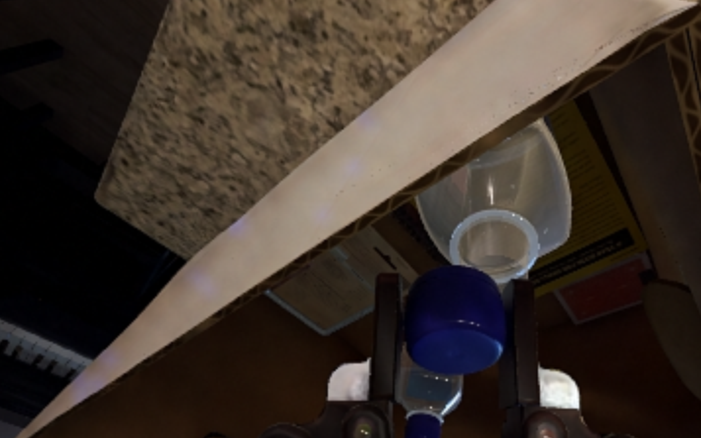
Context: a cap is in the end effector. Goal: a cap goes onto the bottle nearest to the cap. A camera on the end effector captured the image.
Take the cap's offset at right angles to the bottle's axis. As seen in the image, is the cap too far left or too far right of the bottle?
Too far left

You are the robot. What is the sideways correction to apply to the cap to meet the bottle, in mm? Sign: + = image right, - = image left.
+13.0 mm

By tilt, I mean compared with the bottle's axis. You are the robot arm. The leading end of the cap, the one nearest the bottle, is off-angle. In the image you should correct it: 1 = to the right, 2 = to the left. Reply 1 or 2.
1

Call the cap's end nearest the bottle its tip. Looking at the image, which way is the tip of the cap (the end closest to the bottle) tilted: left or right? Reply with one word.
left

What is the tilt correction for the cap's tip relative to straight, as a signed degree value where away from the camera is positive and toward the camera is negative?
+6.2°
